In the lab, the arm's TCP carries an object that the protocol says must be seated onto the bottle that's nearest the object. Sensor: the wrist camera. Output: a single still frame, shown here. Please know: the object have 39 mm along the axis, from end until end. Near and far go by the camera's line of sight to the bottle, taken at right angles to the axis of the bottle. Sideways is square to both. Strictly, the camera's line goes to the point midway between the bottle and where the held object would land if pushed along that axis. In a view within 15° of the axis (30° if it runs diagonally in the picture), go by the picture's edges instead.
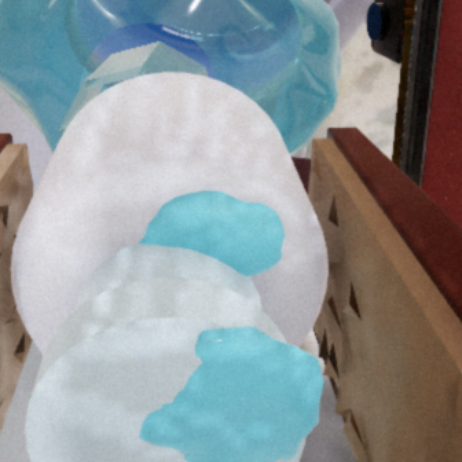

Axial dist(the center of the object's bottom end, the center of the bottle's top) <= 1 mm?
No

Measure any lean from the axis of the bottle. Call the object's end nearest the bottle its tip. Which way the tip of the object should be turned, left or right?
It should be turned to the right.

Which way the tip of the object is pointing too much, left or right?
It points too much to the left.

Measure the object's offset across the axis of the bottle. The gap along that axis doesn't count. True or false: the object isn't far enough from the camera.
True

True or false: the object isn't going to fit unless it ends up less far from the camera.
False
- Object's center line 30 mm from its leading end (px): (170,353)
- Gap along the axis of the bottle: 21.0 mm
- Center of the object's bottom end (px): (172,188)
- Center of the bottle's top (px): (134,141)
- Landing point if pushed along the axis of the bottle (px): (188,132)
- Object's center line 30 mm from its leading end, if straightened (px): (126,349)
